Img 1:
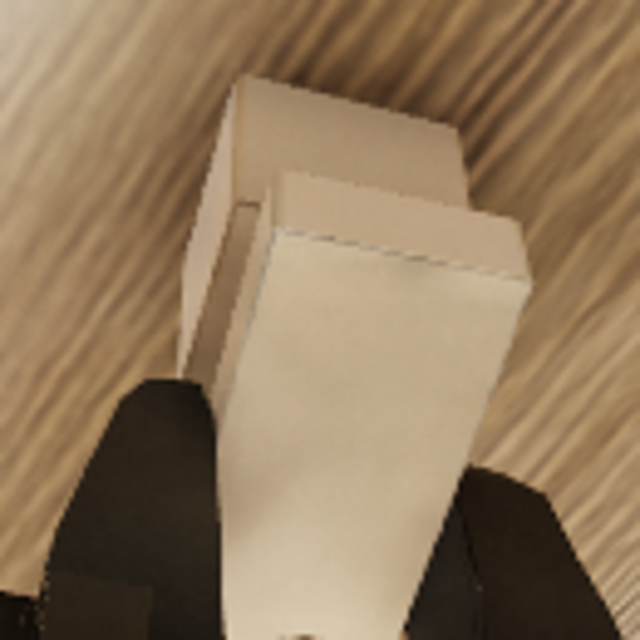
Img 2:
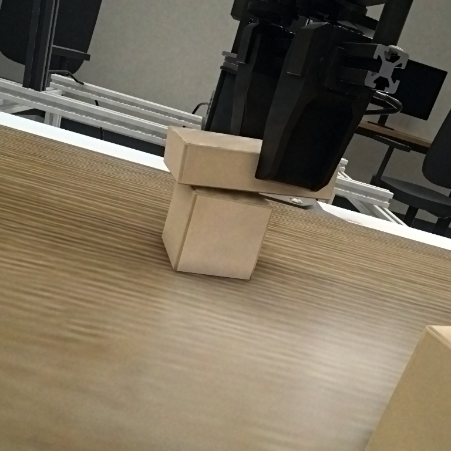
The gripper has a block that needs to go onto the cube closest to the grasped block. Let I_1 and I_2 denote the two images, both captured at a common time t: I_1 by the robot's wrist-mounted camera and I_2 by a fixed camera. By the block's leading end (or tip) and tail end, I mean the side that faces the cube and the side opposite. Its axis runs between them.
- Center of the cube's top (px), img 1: x=323, y=331
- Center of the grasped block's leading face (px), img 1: x=328, y=412
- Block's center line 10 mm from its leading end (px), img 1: x=331, y=462
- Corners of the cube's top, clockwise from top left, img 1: x=233, y=195, x=484, y=254, x=403, y=451, x=172, y=403
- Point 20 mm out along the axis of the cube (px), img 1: x=324, y=442
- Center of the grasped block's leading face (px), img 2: x=247, y=181
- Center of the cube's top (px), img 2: x=225, y=186
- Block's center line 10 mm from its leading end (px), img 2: x=252, y=155
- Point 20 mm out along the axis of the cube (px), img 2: x=240, y=134
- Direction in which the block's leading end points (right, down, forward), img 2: [-0.20, 0.92, 0.34]
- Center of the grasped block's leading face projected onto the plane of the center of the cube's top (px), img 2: x=244, y=188
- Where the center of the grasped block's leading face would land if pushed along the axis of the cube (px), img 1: x=328, y=395

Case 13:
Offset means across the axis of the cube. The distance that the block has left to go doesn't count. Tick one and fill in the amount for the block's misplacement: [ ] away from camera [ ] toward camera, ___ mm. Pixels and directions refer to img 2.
Away from camera, 6 mm

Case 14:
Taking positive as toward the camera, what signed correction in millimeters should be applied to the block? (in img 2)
+6 mm

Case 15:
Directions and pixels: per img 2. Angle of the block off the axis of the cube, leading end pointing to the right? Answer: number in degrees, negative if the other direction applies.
4.5

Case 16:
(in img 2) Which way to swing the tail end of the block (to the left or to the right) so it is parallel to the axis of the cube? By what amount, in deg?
4.5° right

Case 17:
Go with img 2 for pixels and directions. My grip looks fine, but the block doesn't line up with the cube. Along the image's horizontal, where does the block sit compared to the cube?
To the right of it.

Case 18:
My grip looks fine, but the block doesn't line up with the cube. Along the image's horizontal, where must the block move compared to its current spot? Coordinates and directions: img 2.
To the left of it.

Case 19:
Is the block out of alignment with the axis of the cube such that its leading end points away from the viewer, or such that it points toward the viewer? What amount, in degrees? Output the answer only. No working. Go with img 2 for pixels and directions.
1.8° away

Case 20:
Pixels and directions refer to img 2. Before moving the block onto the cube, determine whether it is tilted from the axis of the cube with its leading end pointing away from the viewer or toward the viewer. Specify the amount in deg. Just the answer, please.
1.8° away

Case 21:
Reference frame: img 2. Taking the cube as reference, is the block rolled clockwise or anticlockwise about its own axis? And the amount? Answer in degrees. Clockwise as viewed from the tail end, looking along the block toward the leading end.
1.0° anticlockwise
